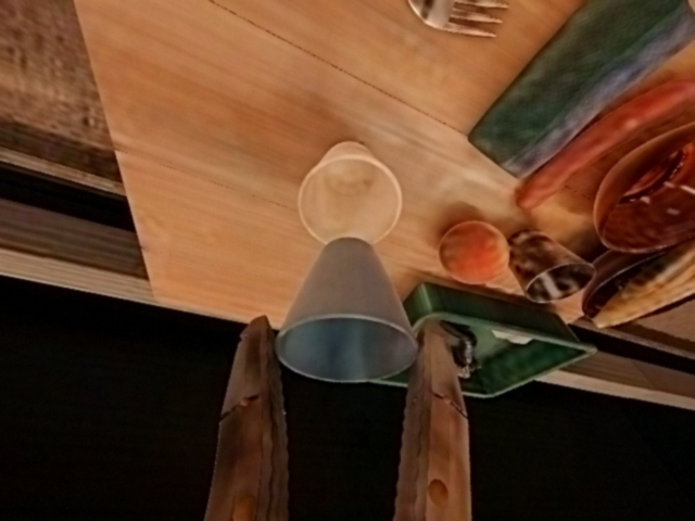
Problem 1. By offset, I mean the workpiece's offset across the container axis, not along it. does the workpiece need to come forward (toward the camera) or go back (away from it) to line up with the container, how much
forward, 28 mm
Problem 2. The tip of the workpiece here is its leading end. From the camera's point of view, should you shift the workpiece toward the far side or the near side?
The near side
